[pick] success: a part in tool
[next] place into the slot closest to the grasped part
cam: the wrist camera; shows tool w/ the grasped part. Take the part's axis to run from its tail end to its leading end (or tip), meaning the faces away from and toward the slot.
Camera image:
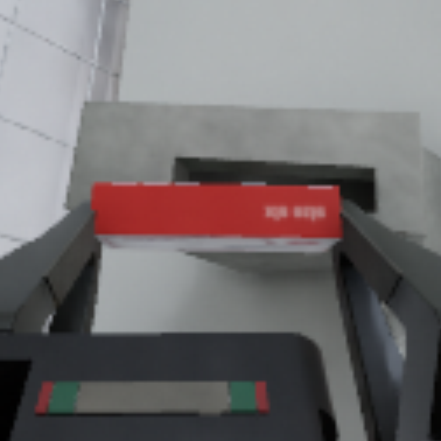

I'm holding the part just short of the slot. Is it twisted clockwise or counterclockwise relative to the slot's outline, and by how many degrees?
Counterclockwise, 4 degrees.

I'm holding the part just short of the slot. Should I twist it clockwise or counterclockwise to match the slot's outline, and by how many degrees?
Clockwise, 4 degrees.

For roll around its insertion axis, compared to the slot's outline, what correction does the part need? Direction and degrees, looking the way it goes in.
Clockwise 4°

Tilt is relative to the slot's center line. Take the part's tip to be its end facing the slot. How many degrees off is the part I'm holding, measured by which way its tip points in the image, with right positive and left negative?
-11°

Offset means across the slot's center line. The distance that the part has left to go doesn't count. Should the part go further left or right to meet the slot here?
right

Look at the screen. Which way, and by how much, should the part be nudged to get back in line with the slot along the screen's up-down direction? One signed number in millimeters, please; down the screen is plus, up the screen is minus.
-14 mm
